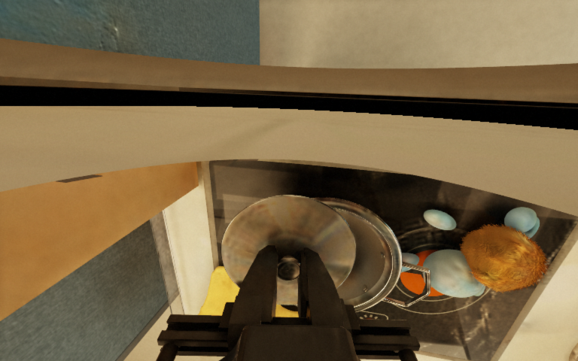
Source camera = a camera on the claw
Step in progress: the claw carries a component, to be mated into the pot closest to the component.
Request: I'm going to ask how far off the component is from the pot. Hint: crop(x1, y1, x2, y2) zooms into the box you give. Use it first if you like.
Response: crop(140, 21, 480, 361)
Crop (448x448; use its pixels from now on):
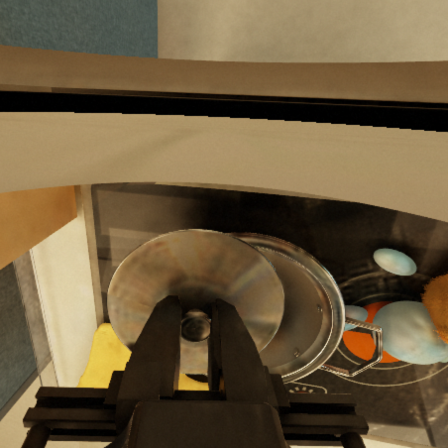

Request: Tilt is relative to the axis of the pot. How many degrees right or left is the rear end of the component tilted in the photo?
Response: 10° right.

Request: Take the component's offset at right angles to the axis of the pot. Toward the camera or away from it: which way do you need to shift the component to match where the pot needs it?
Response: Away

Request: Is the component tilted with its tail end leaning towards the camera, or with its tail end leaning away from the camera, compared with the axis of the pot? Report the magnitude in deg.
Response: towards, 1 degree

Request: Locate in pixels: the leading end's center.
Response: (195, 309)

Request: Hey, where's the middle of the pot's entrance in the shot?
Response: (242, 318)

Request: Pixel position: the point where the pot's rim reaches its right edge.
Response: (328, 333)

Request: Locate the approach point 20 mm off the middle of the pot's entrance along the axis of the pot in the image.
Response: (241, 349)

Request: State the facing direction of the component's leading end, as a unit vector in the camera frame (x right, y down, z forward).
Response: [0.00, -0.36, 0.93]

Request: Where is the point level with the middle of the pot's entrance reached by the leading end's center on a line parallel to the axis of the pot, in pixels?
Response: (201, 285)

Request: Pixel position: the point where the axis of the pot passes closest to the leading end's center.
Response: (241, 346)
